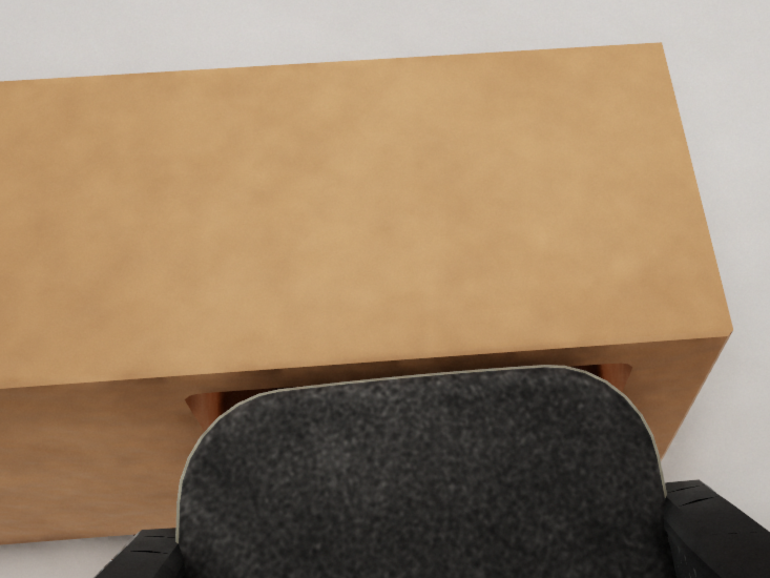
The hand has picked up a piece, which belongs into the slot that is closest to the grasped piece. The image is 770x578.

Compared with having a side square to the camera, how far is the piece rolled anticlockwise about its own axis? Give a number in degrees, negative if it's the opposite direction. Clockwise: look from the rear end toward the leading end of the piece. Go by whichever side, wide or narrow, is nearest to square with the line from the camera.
0
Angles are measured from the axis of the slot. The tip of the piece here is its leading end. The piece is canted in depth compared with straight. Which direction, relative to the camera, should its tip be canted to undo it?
Away from the camera
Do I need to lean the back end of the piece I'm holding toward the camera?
Yes.
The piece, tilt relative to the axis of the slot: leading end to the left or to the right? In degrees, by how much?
left, 1°
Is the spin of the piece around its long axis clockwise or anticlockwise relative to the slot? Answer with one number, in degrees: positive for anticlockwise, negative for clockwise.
0
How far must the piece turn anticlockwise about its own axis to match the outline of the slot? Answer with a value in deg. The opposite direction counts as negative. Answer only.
0
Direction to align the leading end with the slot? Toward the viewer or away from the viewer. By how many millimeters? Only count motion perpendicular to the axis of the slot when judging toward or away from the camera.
away, 9.1 mm
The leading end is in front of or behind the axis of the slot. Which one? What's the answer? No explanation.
in front
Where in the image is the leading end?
(413, 397)
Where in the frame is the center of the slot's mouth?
(412, 410)
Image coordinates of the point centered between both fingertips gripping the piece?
(429, 574)
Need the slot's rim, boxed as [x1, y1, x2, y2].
[182, 361, 634, 453]
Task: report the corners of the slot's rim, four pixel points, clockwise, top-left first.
(182, 394), (634, 361), (611, 423), (216, 453)
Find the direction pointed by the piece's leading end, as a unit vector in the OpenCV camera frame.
[-0.10, -0.87, 0.49]
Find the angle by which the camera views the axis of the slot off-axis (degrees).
69°
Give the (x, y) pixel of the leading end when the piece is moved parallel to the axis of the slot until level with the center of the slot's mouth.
(412, 382)
